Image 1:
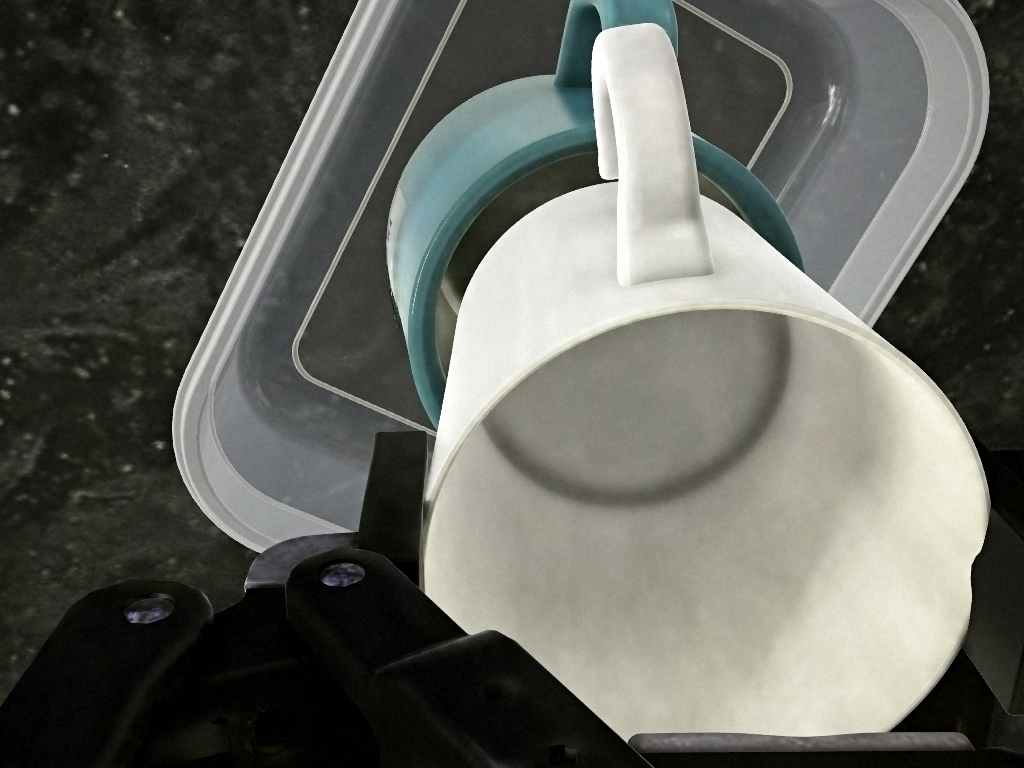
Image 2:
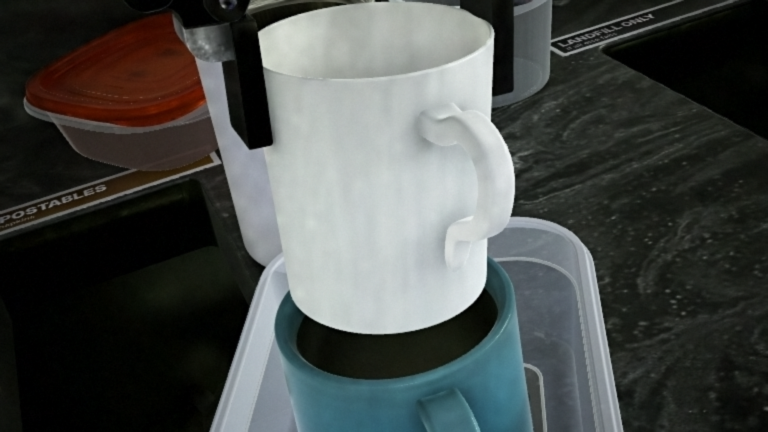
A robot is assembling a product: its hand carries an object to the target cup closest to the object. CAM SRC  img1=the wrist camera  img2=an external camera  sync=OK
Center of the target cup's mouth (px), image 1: [613, 331]
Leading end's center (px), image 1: [624, 349]
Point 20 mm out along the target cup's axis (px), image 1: [636, 364]
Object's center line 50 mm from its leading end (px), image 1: [664, 462]
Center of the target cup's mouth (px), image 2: [392, 303]
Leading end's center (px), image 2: [387, 277]
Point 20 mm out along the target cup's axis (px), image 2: [383, 254]
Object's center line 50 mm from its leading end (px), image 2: [377, 139]
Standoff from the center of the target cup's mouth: 10.5 mm
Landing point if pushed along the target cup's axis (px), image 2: [392, 303]
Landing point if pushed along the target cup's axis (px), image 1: [613, 332]
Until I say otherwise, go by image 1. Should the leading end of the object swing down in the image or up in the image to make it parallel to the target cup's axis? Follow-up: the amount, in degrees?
Down, 1 deg
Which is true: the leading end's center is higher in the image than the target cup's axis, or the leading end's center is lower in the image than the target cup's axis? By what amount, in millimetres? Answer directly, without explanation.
Lower, 0.2 mm
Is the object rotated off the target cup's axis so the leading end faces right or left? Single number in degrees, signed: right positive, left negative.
6
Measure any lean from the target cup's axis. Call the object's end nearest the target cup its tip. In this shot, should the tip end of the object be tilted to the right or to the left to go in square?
It should be tilted to the left.
